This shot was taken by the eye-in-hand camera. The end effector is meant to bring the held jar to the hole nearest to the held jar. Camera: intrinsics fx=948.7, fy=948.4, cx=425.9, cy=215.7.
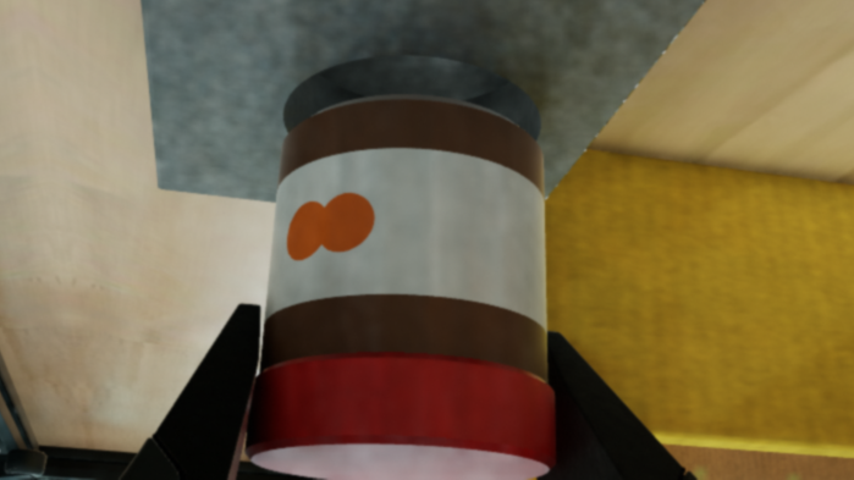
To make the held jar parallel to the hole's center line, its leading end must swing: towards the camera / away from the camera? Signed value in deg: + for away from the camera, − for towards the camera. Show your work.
If it were straight, the held jar would be seen about 62° from end-on
It's seen about 64° from end-on
Its tail end leans 64 - 62 = 2° away from the camera, so its leading end points towards the camera
Final answer: +2

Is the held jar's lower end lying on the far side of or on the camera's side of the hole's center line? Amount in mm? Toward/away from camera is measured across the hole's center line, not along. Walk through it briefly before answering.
Leading end at (412, 152), hole at (412, 127)
Gap along the axis ≈ 6.5 mm
Pushed straight in, it lands at (414, 119)
Its miss has a component of 8.2 px towards the camera
Scale that way ≈ 2.85 px/mm
Offset = 8.2 / 2.85 = 2.9 mm
Final answer: 2.9 mm to the camera's side

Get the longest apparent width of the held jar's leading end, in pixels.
255

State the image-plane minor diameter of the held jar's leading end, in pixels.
112

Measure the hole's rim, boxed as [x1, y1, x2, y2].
[283, 55, 541, 183]

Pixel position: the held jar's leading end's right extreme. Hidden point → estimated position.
(539, 158)

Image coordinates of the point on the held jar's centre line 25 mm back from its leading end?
(407, 293)

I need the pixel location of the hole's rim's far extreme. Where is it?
(409, 183)

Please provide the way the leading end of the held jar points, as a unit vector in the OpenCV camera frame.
[0.03, -0.93, 0.38]

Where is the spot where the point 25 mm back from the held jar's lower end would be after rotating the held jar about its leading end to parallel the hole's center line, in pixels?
(407, 292)

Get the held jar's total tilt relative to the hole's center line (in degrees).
2
